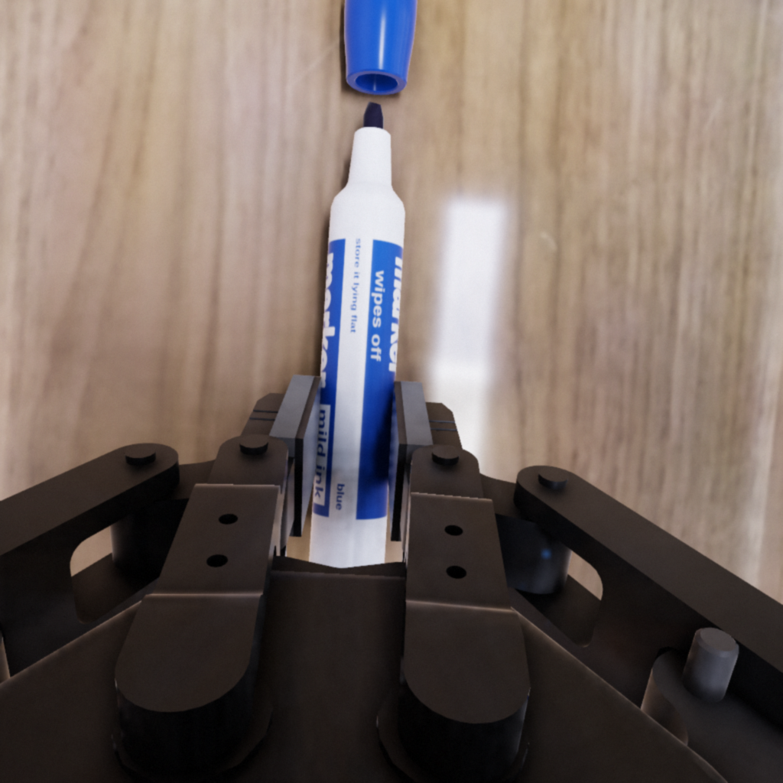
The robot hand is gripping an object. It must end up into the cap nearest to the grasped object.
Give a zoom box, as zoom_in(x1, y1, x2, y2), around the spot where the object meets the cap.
zoom_in(220, 0, 480, 260)
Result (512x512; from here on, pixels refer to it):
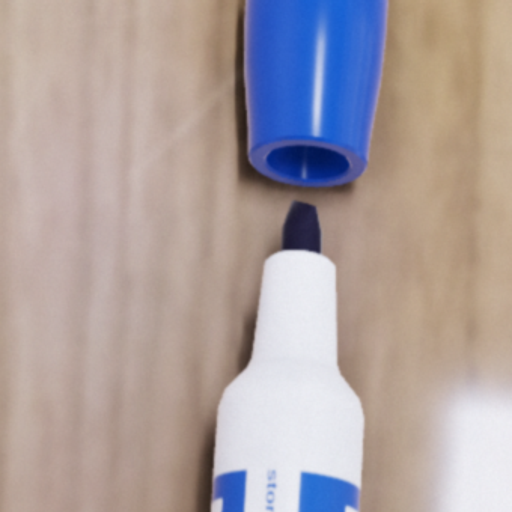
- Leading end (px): [300, 196]
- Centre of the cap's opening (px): [307, 164]
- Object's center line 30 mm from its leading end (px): [285, 437]
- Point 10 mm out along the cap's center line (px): [303, 243]
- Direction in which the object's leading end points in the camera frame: [0.06, -1.00, 0.01]
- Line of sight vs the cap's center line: 68°
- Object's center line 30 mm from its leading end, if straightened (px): [286, 441]
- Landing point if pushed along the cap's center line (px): [302, 144]

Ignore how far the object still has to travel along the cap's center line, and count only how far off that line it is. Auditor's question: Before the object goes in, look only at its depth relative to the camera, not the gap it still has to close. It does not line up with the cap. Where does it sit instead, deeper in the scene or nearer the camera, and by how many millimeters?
Nearer the camera, 5.8 mm

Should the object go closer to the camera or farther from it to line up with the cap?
Farther

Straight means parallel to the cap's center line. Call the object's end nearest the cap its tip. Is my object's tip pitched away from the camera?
Yes.

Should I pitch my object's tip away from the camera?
No.
